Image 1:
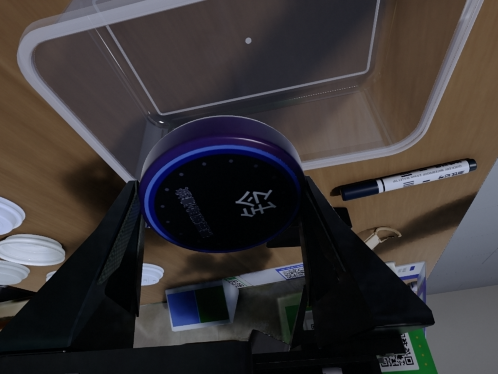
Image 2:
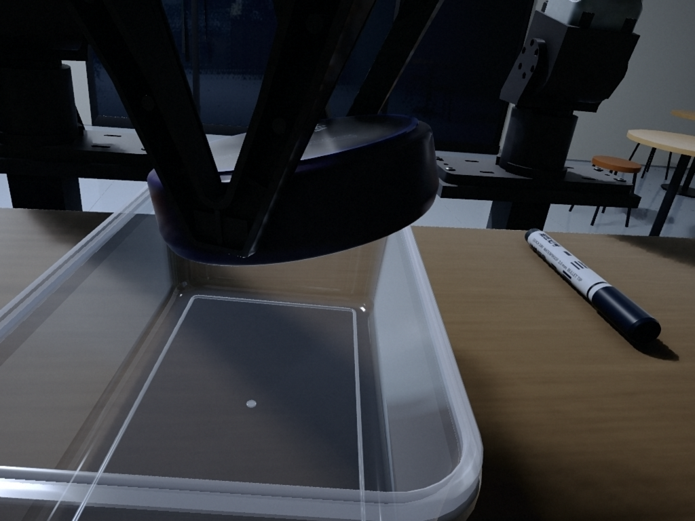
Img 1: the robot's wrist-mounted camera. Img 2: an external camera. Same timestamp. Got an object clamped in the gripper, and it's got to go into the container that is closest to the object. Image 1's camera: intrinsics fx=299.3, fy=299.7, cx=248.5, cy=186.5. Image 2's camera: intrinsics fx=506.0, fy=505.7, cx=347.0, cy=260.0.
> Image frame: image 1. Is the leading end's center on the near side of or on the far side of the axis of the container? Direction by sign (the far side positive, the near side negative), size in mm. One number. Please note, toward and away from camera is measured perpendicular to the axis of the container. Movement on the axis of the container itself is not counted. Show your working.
Image 1: leading end at (223, 179), container at (257, 111)
Image 2: leading end at (303, 211), container at (256, 257)
Let g be the gap along the axis, d the offset away from image 1's camera, and s the offset to the right in image 1
s ≈ -21.0 mm
In image 1 it looks 32.5 mm out along the axis: 0.68 g + 0.73 d + 0.07 s = 32.5
In image 2 it looks 13.9 mm out along the axis: 0.9 g - 0.13 d + 0.42 s = 13.9
Solving: g = 28.2 mm, d = 20.3 mm
Final answer: +20.3
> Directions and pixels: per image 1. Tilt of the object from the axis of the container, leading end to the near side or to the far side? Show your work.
If it were straight, the object would be seen about 55° from end-on
It's seen about 40° from end-on
Its rear end leans 55 - 40 = 15° to the near side, so its leading end points to the far side
Final answer: Far side
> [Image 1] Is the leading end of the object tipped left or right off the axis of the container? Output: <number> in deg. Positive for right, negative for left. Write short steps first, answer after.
Leading end at (223, 179)
20 mm back along its center line: (224, 205)
If it were straight, that would be at (224, 212)
The difference has a component of 0.9 px right
At about 2.03 px/mm, that's 0.9 / 2.03 = 0.4 mm
Its rear end leans asin(0.4 / 20) = 1° that way, so its leading end points left
Final answer: -1
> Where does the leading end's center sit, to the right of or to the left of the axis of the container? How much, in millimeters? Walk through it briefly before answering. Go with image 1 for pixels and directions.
Leading end at (223, 179), container at (257, 111)
Gap along the axis ≈ 28.1 mm
Pushed straight in, it lands at (222, 140)
Its miss has a component of 37.4 px left
Scale that way ≈ 1.78 px/mm
Offset = 37.4 / 1.78 = 21.0 mm
Final answer: Left, 21.0 mm
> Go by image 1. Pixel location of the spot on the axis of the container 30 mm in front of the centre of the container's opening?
(263, 155)
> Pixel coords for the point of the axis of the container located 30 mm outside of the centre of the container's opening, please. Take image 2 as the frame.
(259, 176)
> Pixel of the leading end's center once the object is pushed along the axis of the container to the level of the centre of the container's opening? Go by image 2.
(297, 295)
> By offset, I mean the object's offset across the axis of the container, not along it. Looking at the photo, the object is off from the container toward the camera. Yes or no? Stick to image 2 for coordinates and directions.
Yes
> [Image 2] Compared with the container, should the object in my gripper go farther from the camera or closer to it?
It should go farther from the camera.
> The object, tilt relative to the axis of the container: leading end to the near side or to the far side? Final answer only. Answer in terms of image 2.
Near side
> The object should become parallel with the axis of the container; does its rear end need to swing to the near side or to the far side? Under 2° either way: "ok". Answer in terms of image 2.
Near side
